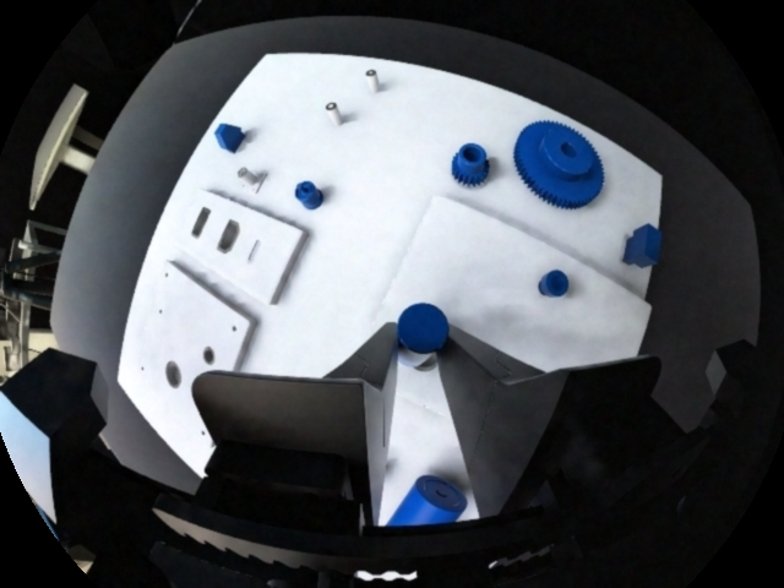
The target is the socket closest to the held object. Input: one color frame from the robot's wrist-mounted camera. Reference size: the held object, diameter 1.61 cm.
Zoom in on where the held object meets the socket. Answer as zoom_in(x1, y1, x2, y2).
zoom_in(350, 310, 480, 440)
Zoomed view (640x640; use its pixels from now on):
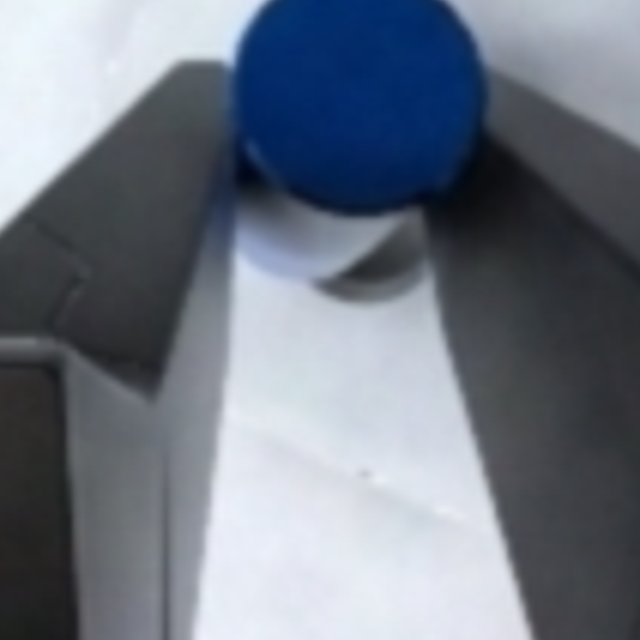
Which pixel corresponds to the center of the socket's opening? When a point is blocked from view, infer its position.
x=365, y=223
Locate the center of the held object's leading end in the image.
x=301, y=198
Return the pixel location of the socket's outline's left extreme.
x=282, y=222
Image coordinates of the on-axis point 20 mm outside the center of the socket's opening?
x=356, y=249
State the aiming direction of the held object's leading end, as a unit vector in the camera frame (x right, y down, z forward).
[-0.01, 0.33, 0.94]
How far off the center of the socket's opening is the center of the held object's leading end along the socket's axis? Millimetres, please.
Unclear when looking along the axis: probably 4 to 20 mm. A side view would settle it.
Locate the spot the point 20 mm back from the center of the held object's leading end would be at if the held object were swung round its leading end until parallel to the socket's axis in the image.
x=280, y=222
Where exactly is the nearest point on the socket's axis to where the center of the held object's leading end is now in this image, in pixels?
x=361, y=235
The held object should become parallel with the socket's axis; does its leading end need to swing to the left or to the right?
Right
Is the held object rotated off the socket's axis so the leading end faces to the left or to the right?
Left
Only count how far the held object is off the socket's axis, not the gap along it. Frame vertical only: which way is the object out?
Toward the top
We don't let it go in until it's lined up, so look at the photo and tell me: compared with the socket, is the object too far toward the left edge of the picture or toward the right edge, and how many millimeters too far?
Toward the left edge, 5.7 mm
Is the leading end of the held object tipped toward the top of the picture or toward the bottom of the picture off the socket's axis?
Down
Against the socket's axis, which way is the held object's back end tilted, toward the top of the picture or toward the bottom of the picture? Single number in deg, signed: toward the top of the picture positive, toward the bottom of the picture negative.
14
